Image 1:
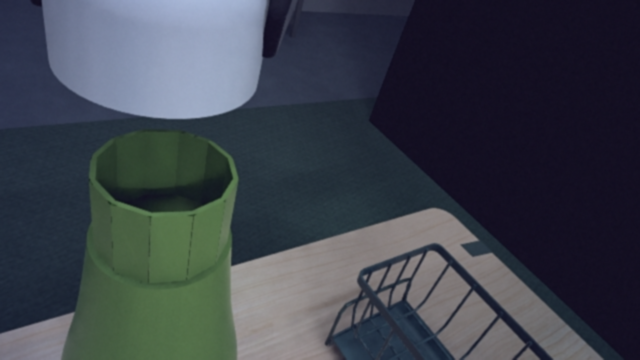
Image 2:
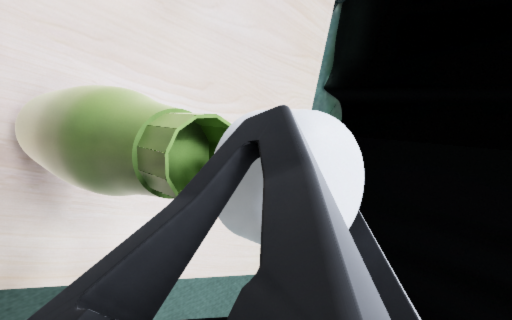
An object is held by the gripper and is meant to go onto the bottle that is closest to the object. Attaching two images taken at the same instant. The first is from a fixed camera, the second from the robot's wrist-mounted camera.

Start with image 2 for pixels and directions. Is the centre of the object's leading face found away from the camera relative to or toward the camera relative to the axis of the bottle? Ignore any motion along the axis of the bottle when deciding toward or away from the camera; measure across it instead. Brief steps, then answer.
Image 2: leading end at (262, 174), bottle at (207, 160)
Image 1: leading end at (161, 64), bottle at (167, 168)
Let g be the gap along the axis, d the offset away from image 2's camera, and s the offset downward in image 2
s ≈ 0.4 mm
In image 2 it looks 18.9 mm out along the axis: 0.57 g + 0.82 d = 18.9
In image 1 it looks 23.0 mm out along the axis: 0.79 g - 0.2 d + 0.59 s = 23.0
Solving: g = 29.5 mm, d = 2.6 mm
Final answer: away
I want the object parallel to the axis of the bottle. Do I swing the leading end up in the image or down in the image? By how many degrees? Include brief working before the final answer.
Leading end at (262, 174)
30 mm back along its center line: (336, 189)
If it were straight, that would be at (335, 191)
The difference has a component of 2.1 px up in the image
At about 3.64 px/mm, that's 2.1 / 3.64 = 0.6 mm
Its tail end leans asin(0.6 / 30) = 1° that way, so its leading end points down in the image
Final answer: 1° up
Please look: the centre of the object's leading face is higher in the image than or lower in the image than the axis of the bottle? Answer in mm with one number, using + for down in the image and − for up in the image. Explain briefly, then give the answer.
Leading end at (262, 174), bottle at (207, 160)
Gap along the axis ≈ 29.6 mm
Pushed straight on, it lands at (212, 163)
Its miss has a component of 1.1 px down in the image
Scale that way ≈ 2.52 px/mm
Offset = 1.1 / 2.52 = 0.4 mm
Final answer: 0.4
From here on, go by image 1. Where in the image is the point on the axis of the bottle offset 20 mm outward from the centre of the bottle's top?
(170, 102)
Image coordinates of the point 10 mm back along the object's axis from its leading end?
(162, 21)
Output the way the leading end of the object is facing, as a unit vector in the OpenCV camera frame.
[-0.25, 0.76, 0.61]
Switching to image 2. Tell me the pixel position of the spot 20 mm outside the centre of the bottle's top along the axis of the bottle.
(239, 167)
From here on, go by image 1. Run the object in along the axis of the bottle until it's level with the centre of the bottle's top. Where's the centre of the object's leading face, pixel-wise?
(157, 168)
